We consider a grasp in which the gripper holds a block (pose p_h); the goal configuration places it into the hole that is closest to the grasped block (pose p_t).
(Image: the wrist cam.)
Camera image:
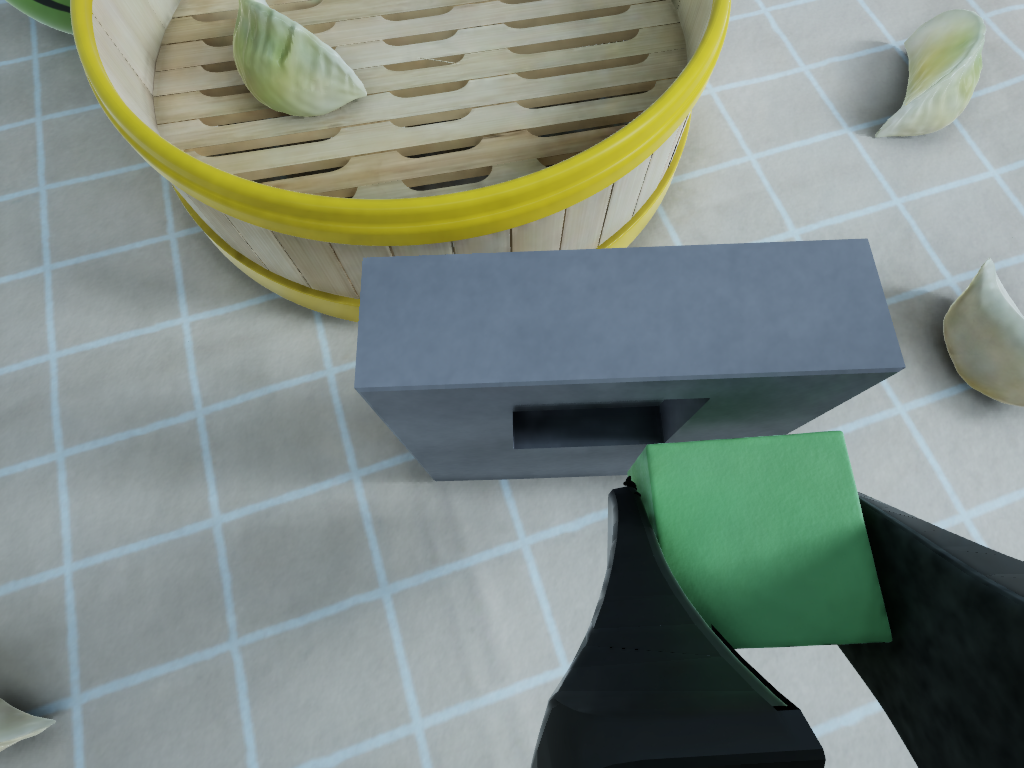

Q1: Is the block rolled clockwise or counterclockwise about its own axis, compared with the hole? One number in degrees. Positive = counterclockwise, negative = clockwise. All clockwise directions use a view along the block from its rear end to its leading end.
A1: 5.3
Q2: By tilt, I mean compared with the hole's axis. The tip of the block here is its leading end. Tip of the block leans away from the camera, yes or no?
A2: No
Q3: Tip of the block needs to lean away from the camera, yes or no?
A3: Yes
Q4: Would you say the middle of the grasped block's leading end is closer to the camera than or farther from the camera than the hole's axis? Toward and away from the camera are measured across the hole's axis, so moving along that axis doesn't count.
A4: closer
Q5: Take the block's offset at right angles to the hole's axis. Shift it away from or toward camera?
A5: Away
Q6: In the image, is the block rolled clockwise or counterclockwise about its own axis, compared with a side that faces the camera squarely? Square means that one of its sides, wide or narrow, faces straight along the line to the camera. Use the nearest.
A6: clockwise
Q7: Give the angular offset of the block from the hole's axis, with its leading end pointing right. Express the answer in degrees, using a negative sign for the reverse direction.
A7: -0.5
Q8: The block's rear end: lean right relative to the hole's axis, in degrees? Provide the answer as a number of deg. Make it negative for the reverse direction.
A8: 0.5
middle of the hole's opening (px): [598, 427]
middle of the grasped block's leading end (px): [718, 453]
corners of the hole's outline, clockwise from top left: [510, 405], [711, 397], [664, 443], [513, 449]
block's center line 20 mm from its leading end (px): [735, 554]
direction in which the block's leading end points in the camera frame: [-0.05, -0.95, 0.30]
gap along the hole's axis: 9.3 mm
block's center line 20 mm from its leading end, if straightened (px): [735, 554]
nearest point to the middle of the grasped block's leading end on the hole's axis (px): [601, 467]
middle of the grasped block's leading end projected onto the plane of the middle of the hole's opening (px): [711, 410]
